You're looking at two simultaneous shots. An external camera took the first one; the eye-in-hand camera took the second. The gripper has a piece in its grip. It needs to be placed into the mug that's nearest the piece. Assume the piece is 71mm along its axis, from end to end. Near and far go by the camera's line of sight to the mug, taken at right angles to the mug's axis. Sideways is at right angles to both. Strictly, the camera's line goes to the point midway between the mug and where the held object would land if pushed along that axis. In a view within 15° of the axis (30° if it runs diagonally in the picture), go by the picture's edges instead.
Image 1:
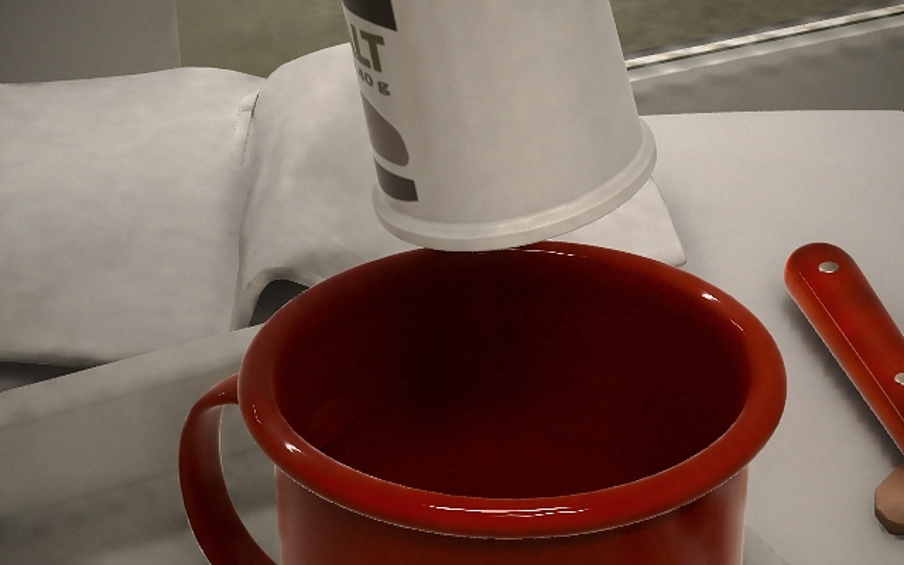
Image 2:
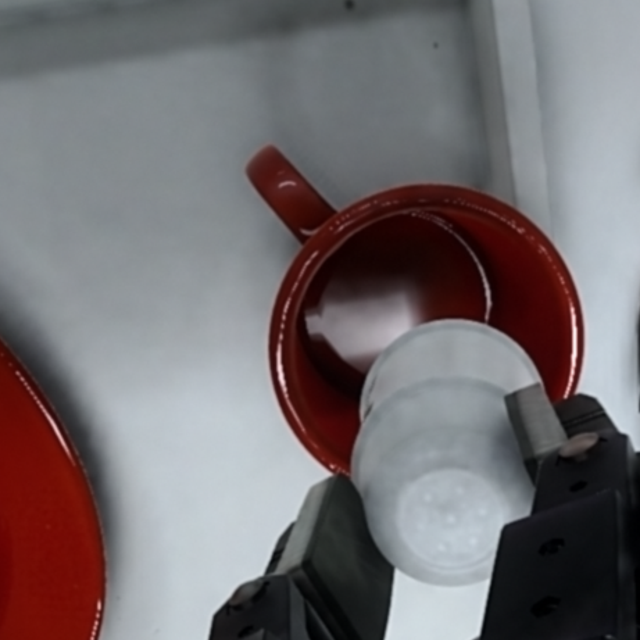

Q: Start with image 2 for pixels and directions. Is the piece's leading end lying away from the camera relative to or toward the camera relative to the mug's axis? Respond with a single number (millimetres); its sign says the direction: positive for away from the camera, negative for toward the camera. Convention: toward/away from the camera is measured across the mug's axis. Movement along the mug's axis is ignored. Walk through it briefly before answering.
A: Image 2: leading end at (453, 412), mug at (434, 356)
Image 1: leading end at (515, 180), mug at (513, 363)
Let g be the gap along the axis, d the offset away from image 2's camera, and s the offset to the right in image 2
s ≈ -3.2 mm
In image 2 it looks 14.0 mm out along the axis: 0.27 g + 0.96 d + 0.02 s = 14.0
In image 1 it looks 29.0 mm out along the axis: 0.86 g - 0.35 d + 0.37 s = 29.0
Solving: g = 36.8 mm, d = 4.3 mm
=> 4.3

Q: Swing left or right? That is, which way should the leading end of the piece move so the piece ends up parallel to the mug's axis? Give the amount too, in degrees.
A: left, 7 deg

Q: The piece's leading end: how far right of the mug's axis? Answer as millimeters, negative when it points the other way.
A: -3.2

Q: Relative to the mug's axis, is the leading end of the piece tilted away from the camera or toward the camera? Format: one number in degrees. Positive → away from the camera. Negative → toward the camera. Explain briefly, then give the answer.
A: Leading end at (453, 412)
50 mm back along its center line: (451, 479)
If it were straight, that would be at (496, 489)
The difference has a component of 29.9 px toward the camera
At about 4.77 px/mm, that's 29.9 / 4.77 = 6.3 mm
Its tail end leans asin(6.3 / 50) = 7° that way, so its leading end points away from the camera
=> 7
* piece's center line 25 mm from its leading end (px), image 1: (482, 38)
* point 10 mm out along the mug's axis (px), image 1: (512, 311)
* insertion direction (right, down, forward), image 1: [0.03, 0.88, 0.48]
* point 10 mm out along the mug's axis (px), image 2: (439, 365)
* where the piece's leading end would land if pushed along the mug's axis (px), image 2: (432, 375)
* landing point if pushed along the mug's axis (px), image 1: (520, 379)
